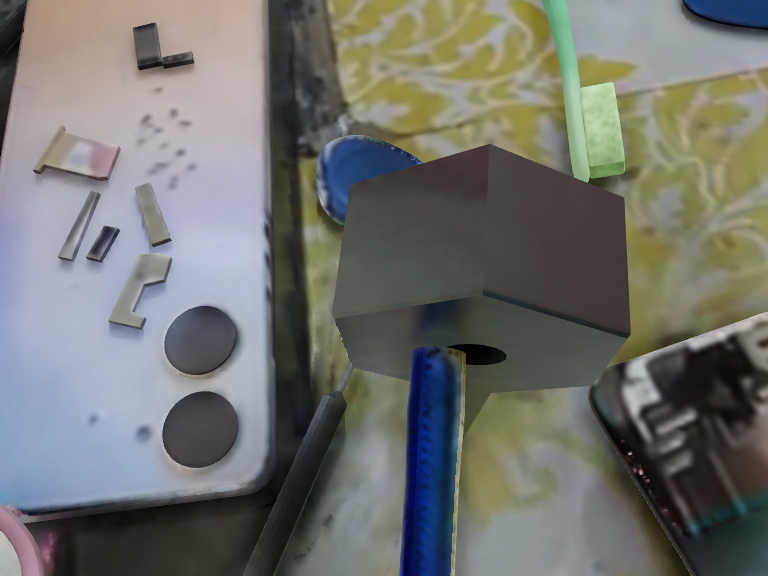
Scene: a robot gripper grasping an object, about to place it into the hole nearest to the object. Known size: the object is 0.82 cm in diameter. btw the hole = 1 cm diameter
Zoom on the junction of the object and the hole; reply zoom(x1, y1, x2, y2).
zoom(280, 256, 600, 576)
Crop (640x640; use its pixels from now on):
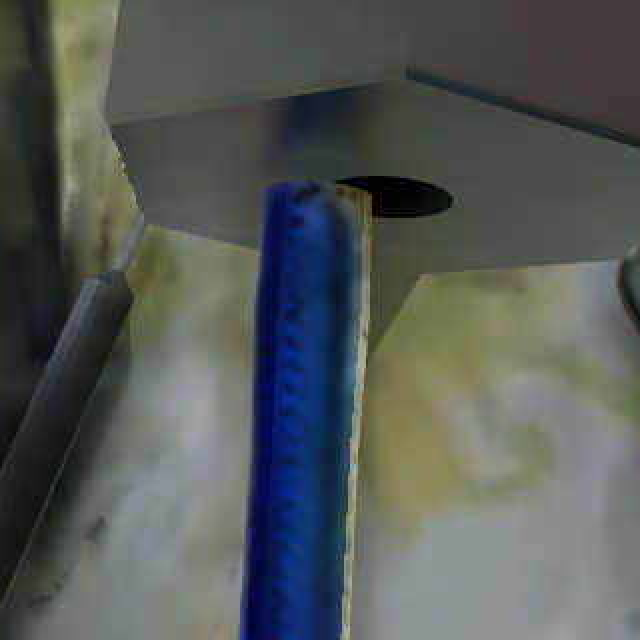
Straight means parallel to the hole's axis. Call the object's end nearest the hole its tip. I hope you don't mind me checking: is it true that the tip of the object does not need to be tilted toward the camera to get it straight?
Yes
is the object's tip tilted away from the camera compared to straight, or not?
no
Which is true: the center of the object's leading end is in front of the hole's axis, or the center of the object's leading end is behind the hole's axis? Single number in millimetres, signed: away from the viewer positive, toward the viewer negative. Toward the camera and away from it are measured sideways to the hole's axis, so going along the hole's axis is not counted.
-3.6
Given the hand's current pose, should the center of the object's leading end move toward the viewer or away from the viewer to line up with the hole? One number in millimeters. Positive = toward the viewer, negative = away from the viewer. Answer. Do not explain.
-3.6
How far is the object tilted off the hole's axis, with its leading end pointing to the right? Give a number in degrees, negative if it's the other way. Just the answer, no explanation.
-1
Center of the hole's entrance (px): (387,198)
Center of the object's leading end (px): (318,194)
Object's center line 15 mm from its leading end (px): (306,402)
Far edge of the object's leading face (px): (318,207)
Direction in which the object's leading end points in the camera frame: [0.08, -0.94, 0.33]
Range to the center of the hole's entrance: 10.5 cm
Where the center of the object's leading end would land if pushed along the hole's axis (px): (319,177)
